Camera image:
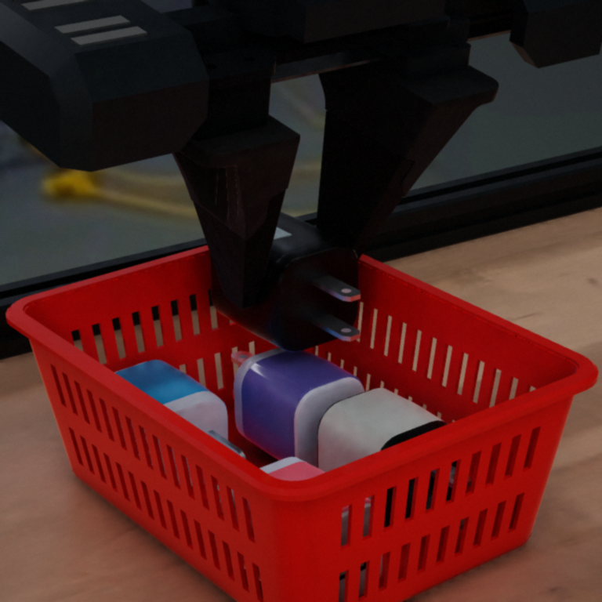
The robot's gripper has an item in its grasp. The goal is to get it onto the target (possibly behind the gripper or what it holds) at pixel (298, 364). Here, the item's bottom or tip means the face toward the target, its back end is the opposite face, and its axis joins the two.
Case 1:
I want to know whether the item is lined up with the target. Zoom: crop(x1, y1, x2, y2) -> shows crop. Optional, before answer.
crop(90, 180, 370, 460)
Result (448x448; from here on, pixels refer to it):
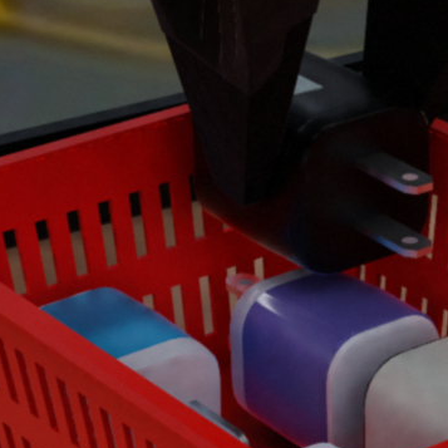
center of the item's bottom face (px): (310, 235)
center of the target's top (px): (333, 295)
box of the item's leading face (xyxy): [205, 189, 418, 285]
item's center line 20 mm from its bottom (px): (309, 140)
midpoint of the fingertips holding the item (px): (317, 179)
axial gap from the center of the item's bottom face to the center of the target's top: 3 mm
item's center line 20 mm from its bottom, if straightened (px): (307, 140)

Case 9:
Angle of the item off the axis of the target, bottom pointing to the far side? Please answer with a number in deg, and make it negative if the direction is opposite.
0.3

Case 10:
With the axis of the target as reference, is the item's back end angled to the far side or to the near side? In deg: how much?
0.3° to the near side

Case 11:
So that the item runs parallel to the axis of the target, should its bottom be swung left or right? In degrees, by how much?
0.8° right

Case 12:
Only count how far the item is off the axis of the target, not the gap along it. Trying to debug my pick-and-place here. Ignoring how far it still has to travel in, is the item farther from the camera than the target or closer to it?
Farther

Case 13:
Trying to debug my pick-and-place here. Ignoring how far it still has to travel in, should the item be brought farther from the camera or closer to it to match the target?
Closer
